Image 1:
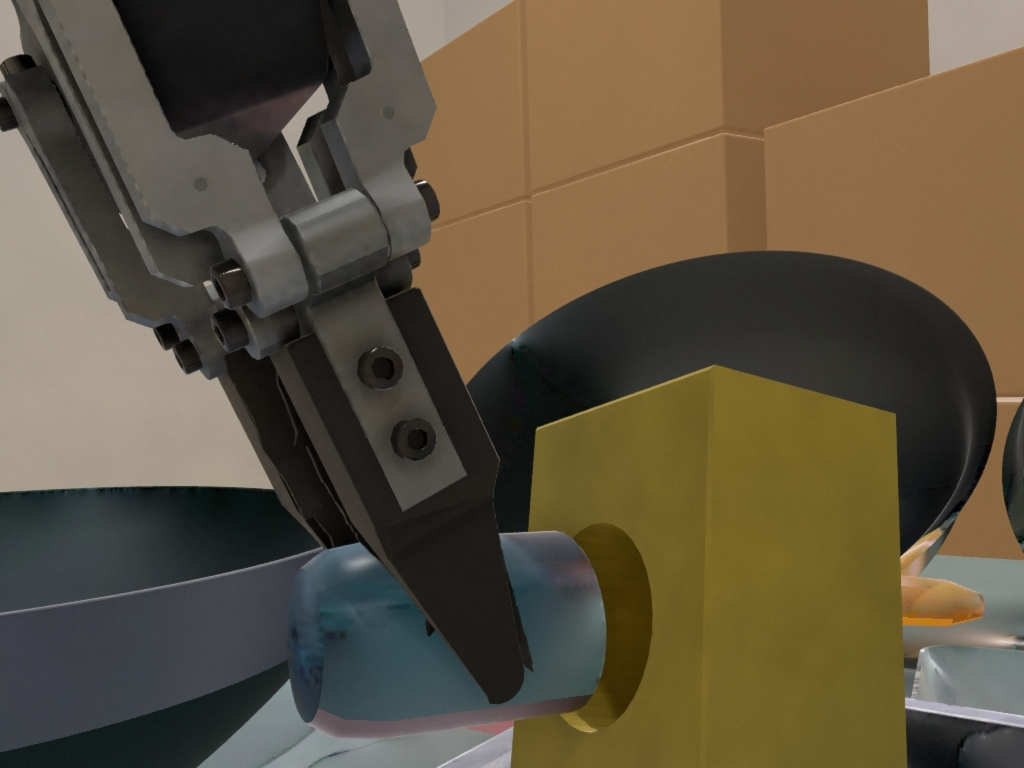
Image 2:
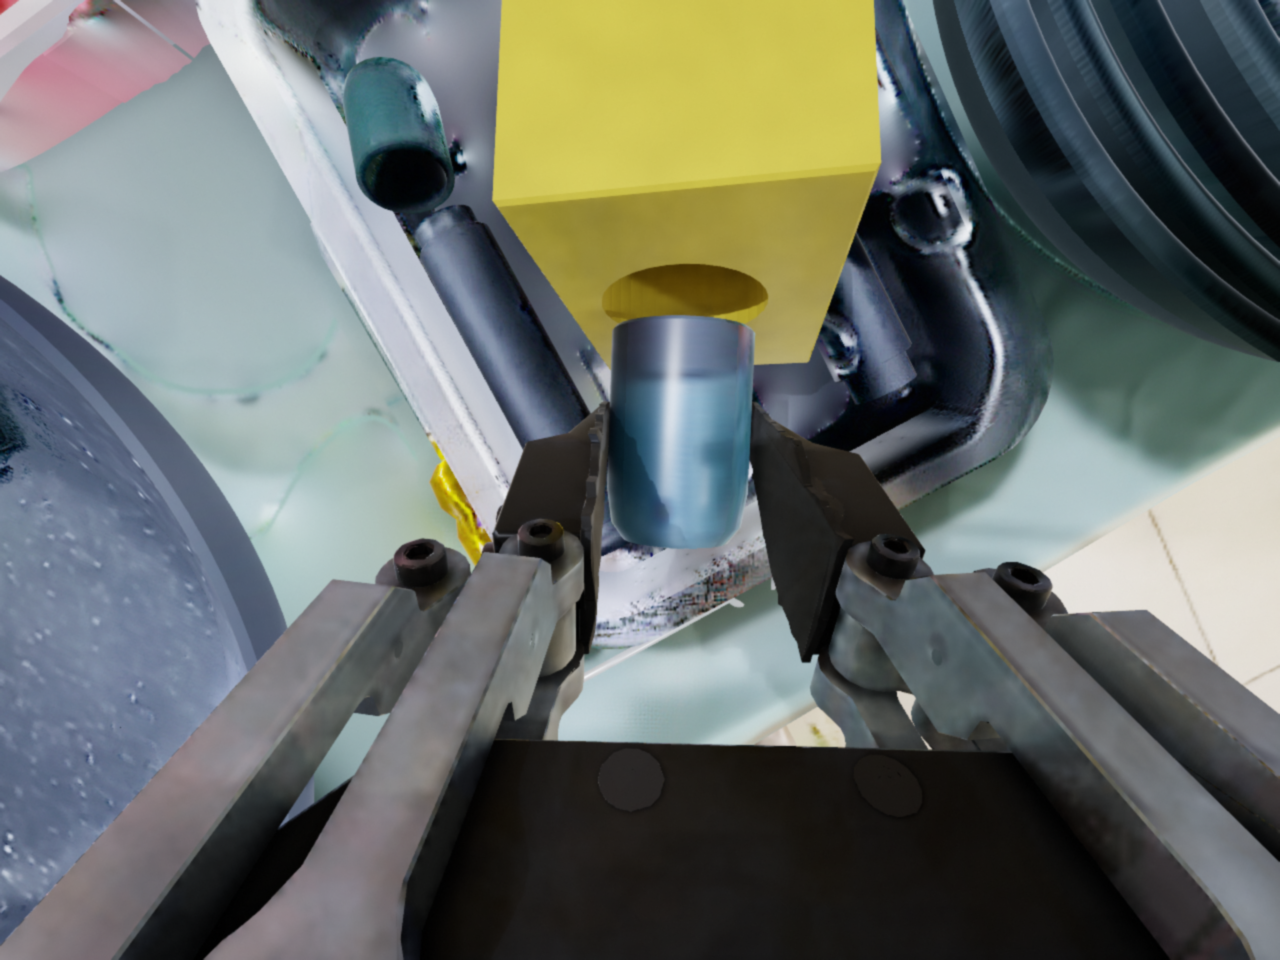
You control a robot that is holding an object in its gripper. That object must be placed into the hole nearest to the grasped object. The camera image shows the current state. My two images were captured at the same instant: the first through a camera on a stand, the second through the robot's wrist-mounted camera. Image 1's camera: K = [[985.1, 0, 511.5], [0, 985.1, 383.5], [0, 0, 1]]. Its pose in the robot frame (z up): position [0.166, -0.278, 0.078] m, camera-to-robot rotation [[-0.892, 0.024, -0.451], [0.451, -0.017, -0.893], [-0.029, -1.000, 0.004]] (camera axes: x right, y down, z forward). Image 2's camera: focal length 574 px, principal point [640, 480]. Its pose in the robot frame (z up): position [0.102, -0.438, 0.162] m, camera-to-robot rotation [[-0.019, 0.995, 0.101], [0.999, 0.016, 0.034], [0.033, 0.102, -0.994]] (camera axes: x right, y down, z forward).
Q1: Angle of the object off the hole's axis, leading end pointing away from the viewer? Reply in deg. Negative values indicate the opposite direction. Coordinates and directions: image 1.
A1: -3
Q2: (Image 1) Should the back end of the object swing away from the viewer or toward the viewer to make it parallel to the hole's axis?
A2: Toward
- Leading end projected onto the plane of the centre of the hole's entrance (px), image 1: [591, 623]
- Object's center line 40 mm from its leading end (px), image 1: [332, 642]
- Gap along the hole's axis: 0.0058 m
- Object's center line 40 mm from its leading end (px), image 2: [675, 518]
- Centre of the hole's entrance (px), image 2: [683, 305]
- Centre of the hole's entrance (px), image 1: [591, 624]
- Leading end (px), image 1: [562, 619]
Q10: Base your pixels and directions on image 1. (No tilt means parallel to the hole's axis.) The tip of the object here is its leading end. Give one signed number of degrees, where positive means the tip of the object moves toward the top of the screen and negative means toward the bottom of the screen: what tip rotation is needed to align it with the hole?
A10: -10
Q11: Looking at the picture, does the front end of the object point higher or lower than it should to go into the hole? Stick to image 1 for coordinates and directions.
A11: higher
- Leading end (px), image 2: [683, 330]
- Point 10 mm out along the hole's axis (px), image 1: [541, 618]
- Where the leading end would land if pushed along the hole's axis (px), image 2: [683, 304]
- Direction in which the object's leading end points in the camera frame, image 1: [0.90, 0.02, 0.43]
